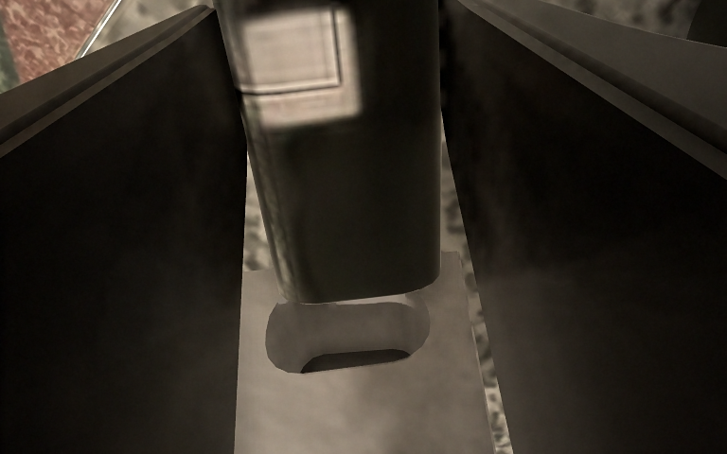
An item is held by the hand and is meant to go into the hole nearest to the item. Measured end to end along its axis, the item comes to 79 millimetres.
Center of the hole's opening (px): (347, 324)
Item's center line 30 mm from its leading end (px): (337, 87)
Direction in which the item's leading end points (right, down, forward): [0.08, 0.81, 0.58]
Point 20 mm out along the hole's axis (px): (332, 261)
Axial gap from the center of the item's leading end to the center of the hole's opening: 14 mm
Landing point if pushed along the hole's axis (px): (366, 319)
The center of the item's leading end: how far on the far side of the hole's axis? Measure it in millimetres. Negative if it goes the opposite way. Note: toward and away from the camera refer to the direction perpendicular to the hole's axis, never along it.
0
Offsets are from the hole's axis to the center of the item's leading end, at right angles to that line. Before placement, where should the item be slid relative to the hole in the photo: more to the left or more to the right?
It should be slid more to the left.
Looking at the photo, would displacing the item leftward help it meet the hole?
Yes
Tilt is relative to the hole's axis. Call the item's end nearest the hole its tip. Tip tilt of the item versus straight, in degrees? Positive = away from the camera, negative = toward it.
-18.6°
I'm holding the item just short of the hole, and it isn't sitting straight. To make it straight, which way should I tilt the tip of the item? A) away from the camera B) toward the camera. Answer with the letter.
A
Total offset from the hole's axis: 3 mm
